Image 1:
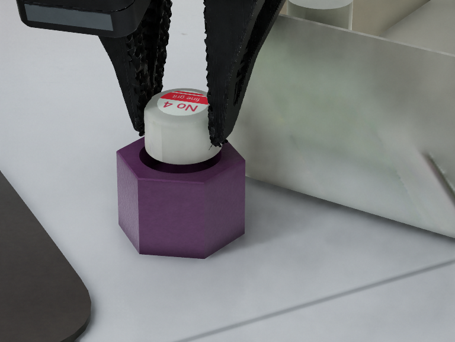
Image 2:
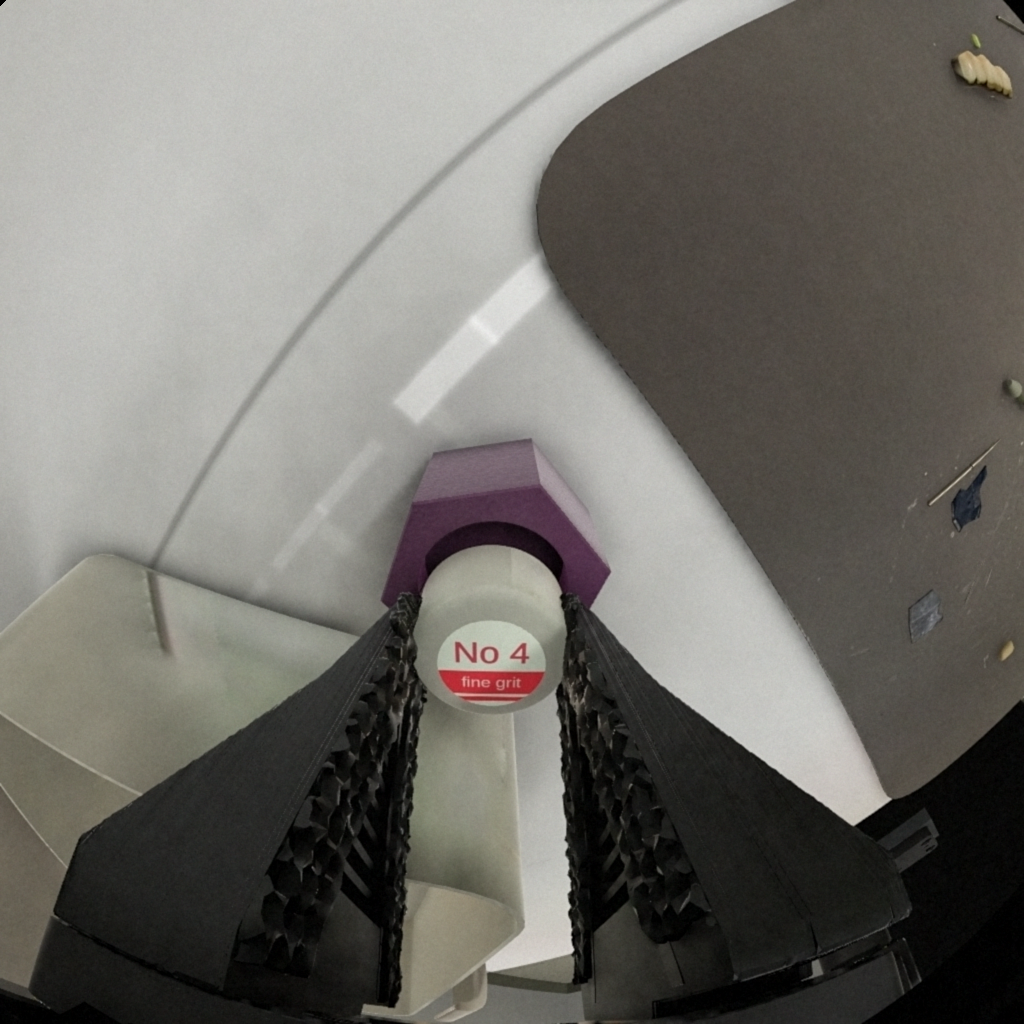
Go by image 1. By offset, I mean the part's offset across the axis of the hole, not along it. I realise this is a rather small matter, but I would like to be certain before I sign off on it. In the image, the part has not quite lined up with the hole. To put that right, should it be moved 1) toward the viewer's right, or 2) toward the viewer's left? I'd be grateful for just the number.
2
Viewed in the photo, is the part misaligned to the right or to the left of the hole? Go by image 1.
Right
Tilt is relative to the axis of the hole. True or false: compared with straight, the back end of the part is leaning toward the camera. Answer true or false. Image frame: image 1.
true
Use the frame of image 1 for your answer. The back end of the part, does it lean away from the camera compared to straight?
No
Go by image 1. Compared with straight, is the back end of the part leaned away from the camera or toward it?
Toward the camera
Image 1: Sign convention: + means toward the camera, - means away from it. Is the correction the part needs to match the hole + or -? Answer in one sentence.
The correction is +.
